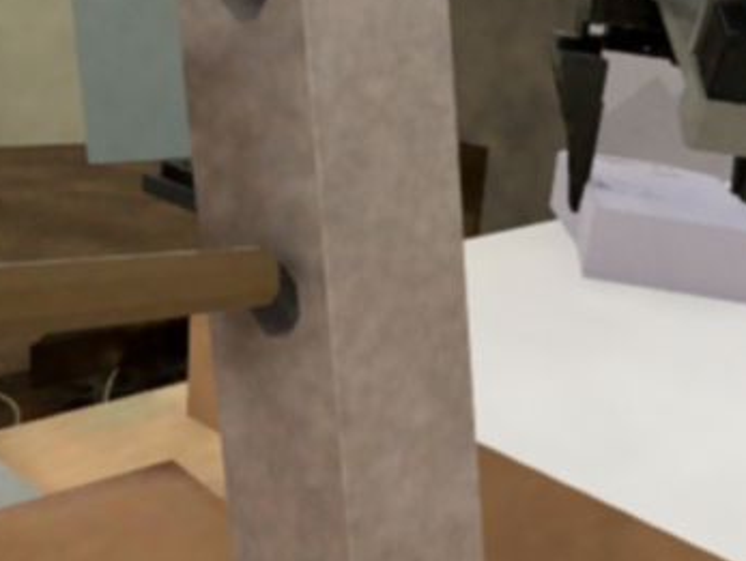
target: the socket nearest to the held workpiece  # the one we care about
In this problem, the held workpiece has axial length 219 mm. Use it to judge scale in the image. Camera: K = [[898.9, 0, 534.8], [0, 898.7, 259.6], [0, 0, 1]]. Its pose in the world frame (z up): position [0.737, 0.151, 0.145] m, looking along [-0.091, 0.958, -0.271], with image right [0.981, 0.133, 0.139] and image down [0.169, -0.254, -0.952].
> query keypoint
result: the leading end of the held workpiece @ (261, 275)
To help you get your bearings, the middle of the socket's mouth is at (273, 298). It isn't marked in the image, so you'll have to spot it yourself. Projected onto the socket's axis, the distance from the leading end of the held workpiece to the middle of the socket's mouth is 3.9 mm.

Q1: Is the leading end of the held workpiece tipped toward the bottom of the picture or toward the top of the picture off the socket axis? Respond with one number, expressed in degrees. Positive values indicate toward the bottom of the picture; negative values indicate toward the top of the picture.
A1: 3.9
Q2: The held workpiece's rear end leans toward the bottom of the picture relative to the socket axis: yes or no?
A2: No
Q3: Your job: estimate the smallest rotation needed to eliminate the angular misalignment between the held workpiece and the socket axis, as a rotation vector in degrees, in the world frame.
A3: [3, -2, 2]
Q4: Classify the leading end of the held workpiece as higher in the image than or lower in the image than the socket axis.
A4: Higher
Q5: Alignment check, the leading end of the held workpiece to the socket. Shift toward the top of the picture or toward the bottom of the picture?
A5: Down
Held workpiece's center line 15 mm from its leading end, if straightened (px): (167, 292)
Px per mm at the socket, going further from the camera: 3.9
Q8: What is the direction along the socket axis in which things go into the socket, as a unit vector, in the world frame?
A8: [0.50, 0.87, 0.00]
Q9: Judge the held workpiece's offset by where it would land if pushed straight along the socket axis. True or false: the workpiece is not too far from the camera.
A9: True
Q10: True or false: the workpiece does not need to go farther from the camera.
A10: False
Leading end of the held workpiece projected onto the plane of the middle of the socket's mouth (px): (283, 272)
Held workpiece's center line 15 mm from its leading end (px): (166, 285)
